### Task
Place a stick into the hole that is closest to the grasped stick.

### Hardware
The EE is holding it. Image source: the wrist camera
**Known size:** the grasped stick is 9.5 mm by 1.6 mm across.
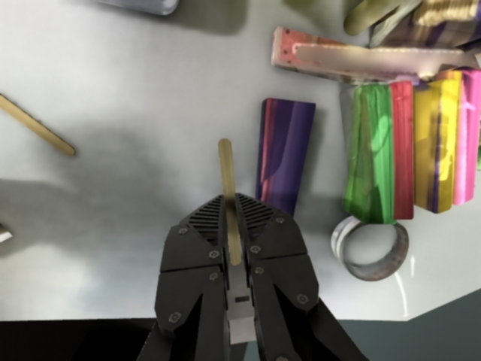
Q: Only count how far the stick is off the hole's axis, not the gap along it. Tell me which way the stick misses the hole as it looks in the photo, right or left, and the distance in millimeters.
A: Left, 1.7 millimeters
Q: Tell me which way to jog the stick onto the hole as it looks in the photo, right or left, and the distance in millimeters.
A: Right, 1.7 millimeters
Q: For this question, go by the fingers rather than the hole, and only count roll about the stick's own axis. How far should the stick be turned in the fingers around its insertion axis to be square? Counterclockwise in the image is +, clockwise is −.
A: -14°
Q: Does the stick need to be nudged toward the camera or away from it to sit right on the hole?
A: Toward it
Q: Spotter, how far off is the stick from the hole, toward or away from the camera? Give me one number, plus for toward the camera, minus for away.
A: -8.2 mm
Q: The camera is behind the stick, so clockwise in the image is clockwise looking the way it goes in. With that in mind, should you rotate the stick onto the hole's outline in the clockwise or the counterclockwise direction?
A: Rotate it in the clockwise direction.
